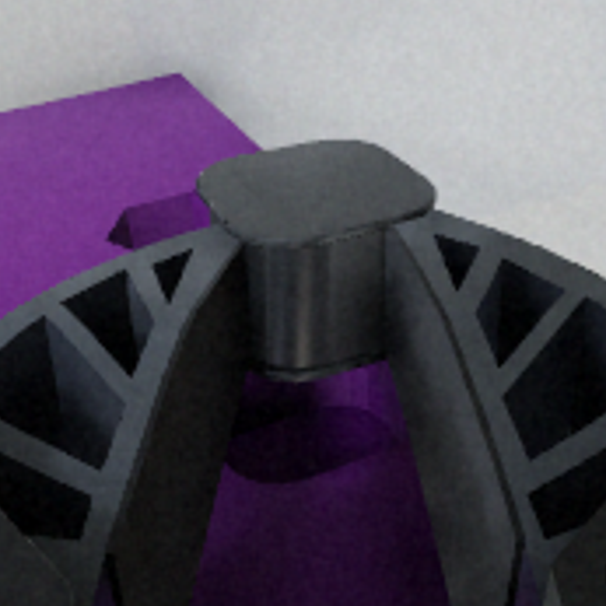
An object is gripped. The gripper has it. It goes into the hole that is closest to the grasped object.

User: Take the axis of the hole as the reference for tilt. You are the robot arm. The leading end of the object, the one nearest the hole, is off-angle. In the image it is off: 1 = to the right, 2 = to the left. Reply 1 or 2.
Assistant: 2

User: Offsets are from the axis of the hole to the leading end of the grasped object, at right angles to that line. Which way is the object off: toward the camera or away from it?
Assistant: Away from the camera, 2.5 mm.

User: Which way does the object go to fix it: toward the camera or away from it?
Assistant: Toward the camera, 2.5 mm.

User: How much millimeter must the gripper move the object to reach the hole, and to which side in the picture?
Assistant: 3.1 mm to the left
